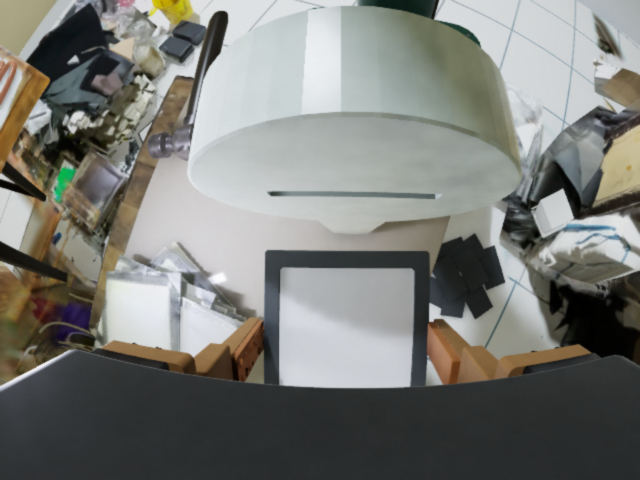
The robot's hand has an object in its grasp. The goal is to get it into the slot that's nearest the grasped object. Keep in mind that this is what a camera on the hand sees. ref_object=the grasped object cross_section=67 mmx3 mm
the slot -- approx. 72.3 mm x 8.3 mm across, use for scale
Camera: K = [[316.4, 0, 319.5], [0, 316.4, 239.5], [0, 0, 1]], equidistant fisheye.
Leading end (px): [347, 250]
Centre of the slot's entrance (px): [354, 194]
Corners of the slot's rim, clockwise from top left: [266, 191], [442, 194], [436, 199], [270, 196]
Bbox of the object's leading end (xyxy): [266, 249, 428, 251]
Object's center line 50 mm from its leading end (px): [345, 372]
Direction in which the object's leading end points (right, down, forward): [0.02, -0.99, 0.12]
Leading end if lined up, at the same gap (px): [353, 250]
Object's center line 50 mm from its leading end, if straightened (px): [343, 372]
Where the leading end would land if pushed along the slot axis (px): [348, 194]

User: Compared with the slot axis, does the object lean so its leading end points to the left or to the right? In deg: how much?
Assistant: Left, 1°

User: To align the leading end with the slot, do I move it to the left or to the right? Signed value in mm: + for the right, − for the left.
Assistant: 3
